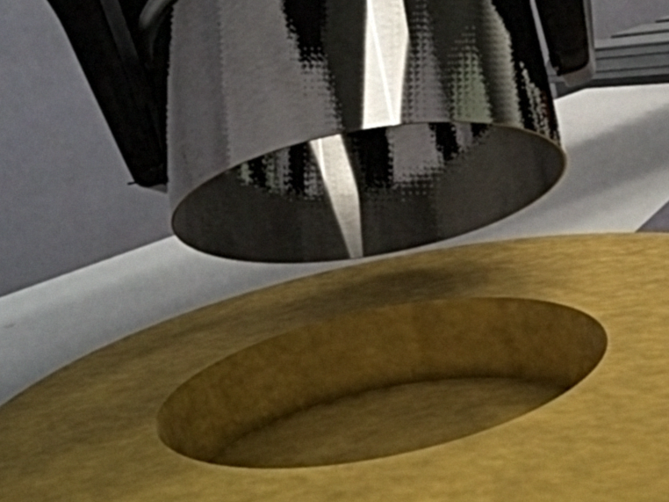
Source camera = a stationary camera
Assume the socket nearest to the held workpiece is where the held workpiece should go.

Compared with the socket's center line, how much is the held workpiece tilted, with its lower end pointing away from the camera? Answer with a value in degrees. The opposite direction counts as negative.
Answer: -30

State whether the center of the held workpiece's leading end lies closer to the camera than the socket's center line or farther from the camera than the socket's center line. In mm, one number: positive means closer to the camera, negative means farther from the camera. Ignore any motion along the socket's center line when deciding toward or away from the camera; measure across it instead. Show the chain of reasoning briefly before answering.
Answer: Lower end at (365, 201), socket at (372, 372)
Gap along the axis ≈ 19.3 mm
Pushed straight in, it lands at (390, 310)
Its miss has a component of 56.6 px farther from the camera
Scale that way ≈ 1.87 px/mm
Offset = 56.6 / 1.87 = 30.3 mm
Answer: -30.3

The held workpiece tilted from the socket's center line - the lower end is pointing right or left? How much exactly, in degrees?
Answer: left, 3°
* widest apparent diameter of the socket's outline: 461 px
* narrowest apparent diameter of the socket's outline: 147 px
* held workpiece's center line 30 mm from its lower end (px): (337, 41)
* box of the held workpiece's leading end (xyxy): [171, 121, 567, 263]
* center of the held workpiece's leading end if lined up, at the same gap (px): (343, 248)
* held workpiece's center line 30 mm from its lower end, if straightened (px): (324, 26)
